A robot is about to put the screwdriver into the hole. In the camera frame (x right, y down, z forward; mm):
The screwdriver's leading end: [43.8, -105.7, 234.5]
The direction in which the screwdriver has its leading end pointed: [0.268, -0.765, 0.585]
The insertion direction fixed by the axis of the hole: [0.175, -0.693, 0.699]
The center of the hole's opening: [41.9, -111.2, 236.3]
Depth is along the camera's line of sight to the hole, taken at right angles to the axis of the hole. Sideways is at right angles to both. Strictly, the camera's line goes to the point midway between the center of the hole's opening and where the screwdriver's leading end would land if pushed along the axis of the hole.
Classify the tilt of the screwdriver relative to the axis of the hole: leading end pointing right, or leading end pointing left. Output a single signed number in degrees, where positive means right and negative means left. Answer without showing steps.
6
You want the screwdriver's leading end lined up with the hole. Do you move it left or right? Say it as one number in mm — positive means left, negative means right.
3
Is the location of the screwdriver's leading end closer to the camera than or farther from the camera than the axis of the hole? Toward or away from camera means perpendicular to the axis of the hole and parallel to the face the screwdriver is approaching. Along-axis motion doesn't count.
farther
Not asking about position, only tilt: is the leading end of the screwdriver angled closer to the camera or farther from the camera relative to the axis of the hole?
closer
